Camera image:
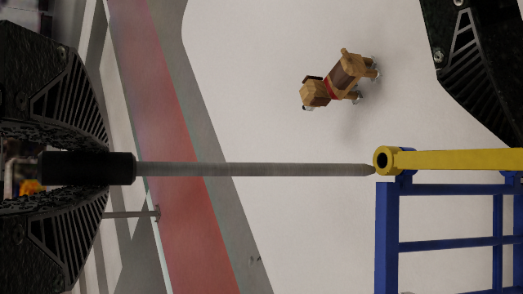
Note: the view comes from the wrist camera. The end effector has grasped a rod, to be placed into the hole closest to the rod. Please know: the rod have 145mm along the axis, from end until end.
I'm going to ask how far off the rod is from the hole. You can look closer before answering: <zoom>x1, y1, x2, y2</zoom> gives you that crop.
<zoom>290, 110, 400, 220</zoom>
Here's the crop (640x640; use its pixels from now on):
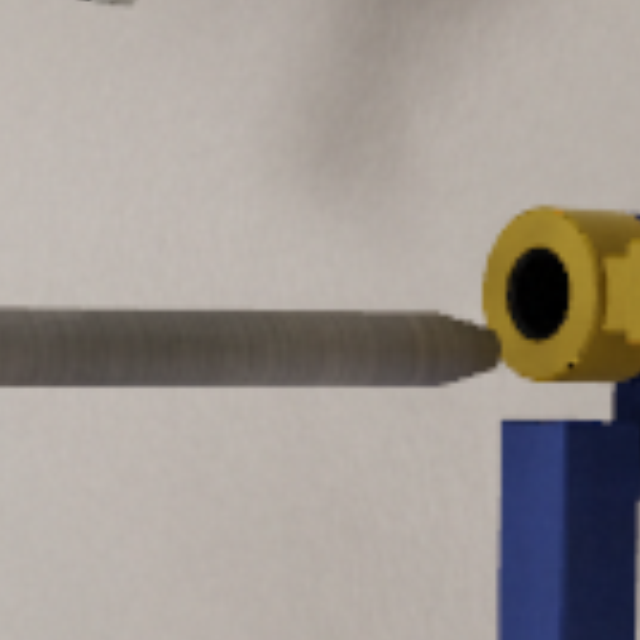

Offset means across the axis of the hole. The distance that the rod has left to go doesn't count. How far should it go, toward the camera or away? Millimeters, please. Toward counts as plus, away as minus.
+2.5 mm

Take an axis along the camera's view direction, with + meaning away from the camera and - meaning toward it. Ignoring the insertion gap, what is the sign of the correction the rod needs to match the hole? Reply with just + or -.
-

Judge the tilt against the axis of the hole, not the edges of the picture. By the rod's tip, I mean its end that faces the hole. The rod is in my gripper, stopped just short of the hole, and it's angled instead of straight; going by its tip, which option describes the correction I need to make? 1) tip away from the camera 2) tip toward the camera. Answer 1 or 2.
1

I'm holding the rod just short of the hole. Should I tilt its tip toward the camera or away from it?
Away from the camera.
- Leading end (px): [489, 349]
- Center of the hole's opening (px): [537, 294]
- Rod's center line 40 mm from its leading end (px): [37, 347]
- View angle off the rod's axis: 56°
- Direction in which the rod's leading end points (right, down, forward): [0.93, 0.02, 0.37]
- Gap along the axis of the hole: 2.7 mm
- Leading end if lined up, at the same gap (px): [511, 293]
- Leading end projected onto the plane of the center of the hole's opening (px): [515, 350]
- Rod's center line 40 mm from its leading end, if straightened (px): [68, 340]
